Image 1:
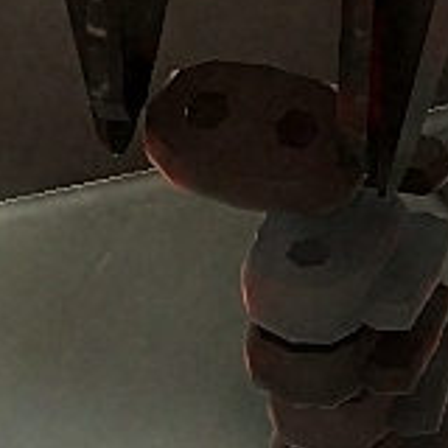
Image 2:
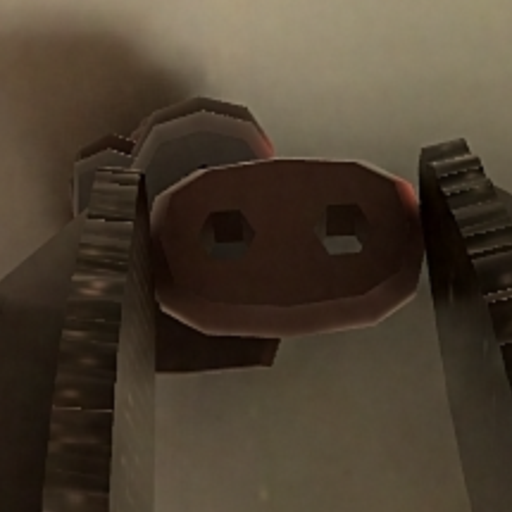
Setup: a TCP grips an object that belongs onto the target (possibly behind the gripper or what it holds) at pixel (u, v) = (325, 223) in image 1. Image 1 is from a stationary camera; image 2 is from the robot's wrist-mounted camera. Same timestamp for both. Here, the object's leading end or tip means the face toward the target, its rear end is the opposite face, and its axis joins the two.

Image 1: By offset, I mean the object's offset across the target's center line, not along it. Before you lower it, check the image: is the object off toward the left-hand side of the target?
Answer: Yes
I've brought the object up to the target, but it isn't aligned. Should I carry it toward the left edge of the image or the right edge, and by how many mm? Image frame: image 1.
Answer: The right edge, 5.5 mm
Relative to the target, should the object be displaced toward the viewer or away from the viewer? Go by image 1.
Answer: Toward the viewer
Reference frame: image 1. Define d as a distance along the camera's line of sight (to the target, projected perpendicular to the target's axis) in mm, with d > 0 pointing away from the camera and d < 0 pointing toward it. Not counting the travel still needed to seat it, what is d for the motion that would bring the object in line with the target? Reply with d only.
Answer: -3.6
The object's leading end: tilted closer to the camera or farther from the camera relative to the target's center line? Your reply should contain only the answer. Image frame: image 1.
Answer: farther
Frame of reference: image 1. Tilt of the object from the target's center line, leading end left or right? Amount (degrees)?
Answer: right, 8°
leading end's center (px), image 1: [265, 155]
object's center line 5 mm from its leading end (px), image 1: [256, 130]
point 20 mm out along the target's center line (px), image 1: [318, 58]
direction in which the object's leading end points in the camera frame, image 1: [0.13, 0.45, 0.88]
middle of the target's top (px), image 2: [207, 245]
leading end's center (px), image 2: [286, 262]
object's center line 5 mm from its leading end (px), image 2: [285, 241]
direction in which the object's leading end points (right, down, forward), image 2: [0.04, 0.23, 0.97]
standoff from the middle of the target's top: 6.0 mm
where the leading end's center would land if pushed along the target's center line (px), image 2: [284, 256]
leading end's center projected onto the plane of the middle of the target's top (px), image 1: [268, 202]
